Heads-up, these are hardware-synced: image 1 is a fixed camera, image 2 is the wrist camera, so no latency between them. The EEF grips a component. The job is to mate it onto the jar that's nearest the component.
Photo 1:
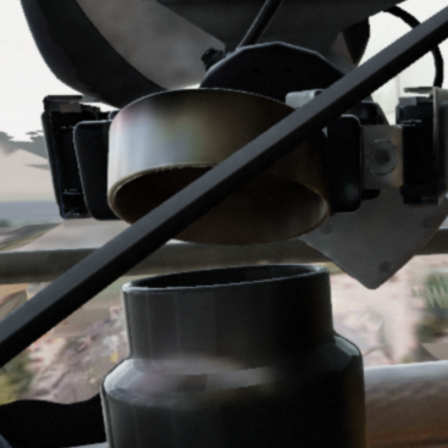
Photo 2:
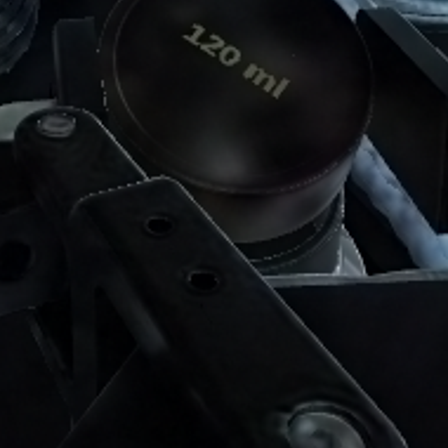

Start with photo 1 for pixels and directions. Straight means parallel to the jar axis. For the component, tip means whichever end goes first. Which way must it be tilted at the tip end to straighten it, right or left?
right
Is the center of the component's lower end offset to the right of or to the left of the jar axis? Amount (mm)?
0 mm
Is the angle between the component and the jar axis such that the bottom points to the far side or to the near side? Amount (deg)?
Near side, 21.8 deg
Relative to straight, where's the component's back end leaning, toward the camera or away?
It's leaning away from the camera.
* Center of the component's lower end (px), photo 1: (225,211)
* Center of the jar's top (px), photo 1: (229,273)
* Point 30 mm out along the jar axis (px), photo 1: (217,138)
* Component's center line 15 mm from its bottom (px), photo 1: (224,150)
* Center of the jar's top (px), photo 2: (221,173)
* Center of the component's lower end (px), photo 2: (223,111)
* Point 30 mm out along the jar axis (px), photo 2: (229,35)
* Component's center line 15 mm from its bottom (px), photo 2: (234,64)
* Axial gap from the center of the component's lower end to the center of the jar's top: 14 mm
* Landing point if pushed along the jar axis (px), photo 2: (220,173)
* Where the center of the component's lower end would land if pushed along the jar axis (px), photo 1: (230,273)
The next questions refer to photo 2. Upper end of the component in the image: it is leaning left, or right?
right
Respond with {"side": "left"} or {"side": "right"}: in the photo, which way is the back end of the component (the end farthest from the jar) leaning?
{"side": "right"}
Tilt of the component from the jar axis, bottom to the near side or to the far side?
Far side
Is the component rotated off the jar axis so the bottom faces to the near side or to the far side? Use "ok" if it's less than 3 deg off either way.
Far side
